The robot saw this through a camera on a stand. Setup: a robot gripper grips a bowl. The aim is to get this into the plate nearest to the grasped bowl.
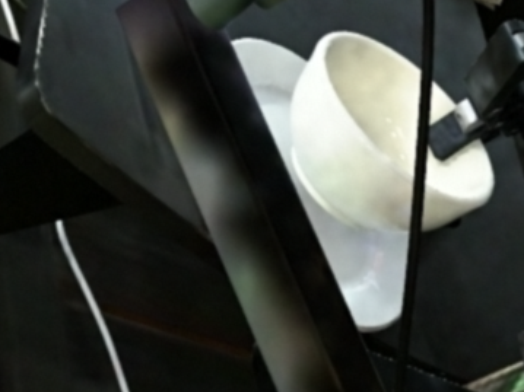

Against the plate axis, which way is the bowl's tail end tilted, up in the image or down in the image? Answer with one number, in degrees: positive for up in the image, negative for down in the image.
14
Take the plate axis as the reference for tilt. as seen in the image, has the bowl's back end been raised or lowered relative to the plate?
it's been raised.
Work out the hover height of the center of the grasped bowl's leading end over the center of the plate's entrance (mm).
10.1 mm
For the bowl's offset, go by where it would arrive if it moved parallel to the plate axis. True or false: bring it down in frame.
False
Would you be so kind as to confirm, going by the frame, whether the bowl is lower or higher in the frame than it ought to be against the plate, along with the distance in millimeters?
Lower, 9.3 mm
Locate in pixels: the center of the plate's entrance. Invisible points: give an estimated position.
(316, 179)
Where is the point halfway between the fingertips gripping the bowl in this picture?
(436, 149)
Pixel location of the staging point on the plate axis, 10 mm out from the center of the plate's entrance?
(329, 172)
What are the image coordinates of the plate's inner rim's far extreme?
(376, 146)
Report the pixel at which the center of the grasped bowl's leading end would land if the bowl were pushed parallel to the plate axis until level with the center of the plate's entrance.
(325, 192)
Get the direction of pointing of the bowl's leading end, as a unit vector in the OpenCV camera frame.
[-0.60, 0.64, 0.47]
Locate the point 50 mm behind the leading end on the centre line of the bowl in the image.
(394, 129)
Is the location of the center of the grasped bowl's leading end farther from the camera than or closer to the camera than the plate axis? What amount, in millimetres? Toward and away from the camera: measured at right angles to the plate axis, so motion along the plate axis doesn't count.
Farther, 2.2 mm
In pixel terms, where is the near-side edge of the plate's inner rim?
(245, 219)
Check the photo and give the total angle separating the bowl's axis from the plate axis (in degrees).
14°
